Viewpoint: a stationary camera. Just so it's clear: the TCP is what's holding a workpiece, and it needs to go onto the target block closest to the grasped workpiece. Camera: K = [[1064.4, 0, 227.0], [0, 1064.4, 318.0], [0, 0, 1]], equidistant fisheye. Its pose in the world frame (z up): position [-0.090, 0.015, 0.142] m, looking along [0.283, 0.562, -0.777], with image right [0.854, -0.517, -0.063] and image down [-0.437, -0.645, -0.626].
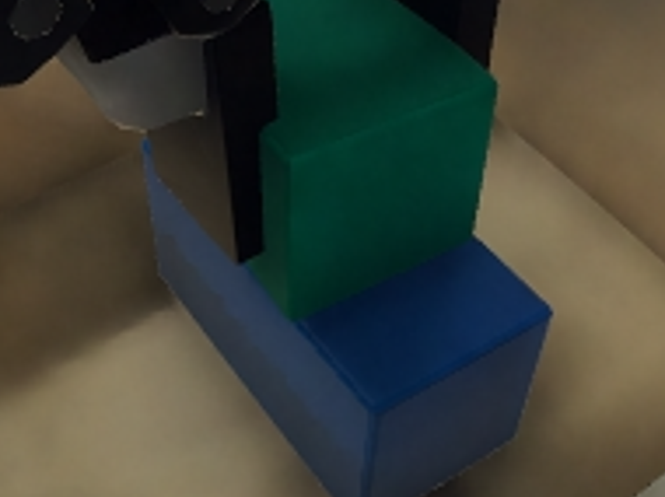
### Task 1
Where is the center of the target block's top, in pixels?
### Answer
[332, 215]
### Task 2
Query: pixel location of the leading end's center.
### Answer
[326, 208]
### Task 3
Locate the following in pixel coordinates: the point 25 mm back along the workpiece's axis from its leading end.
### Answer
[328, 66]
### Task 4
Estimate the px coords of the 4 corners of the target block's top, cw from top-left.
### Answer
[136, 138], [299, 67], [558, 309], [374, 418]
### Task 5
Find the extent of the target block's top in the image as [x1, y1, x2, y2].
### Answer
[136, 67, 558, 418]
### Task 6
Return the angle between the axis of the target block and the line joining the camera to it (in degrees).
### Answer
44°
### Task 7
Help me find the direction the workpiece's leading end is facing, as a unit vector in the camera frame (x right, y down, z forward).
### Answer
[0.06, 0.62, 0.78]
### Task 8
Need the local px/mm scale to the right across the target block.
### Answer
7.2
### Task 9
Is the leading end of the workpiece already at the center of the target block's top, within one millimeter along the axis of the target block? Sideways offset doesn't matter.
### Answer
Yes
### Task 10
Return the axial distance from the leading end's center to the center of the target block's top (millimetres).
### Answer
0.7 mm
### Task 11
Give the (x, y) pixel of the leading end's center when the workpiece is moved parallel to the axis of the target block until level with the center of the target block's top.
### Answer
[326, 212]
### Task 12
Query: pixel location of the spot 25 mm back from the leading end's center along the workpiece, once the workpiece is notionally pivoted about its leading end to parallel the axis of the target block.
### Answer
[327, 65]
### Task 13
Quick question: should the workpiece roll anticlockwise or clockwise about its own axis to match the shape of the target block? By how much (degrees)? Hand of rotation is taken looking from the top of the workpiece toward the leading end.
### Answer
Anticlockwise, 3°
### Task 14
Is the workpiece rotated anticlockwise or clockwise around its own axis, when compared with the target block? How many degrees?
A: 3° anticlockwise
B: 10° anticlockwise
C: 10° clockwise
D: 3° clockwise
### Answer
D
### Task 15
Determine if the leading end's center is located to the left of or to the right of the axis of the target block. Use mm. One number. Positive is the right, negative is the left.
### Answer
-0.8
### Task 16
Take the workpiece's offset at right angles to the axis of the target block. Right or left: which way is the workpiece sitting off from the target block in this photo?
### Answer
left
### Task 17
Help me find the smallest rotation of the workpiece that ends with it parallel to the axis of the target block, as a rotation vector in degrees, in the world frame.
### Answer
[-1, 0, 0]
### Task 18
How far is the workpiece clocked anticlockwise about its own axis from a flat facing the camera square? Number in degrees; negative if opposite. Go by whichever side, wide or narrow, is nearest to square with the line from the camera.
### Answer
32
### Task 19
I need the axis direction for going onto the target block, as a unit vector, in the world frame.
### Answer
[0.00, 0.00, -1.00]
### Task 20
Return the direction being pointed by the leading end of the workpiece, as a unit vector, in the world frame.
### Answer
[0.00, 0.01, -1.00]
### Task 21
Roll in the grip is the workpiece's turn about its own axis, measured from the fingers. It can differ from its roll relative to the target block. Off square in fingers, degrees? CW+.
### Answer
+5°
